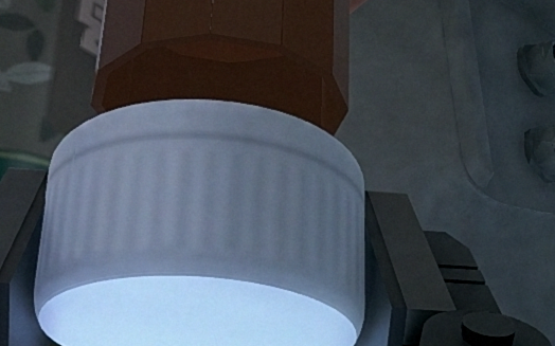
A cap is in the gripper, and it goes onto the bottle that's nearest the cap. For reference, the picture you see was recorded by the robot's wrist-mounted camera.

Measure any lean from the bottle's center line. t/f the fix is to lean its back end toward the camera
true
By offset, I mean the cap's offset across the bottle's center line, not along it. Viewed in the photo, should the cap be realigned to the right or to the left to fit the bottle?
Right
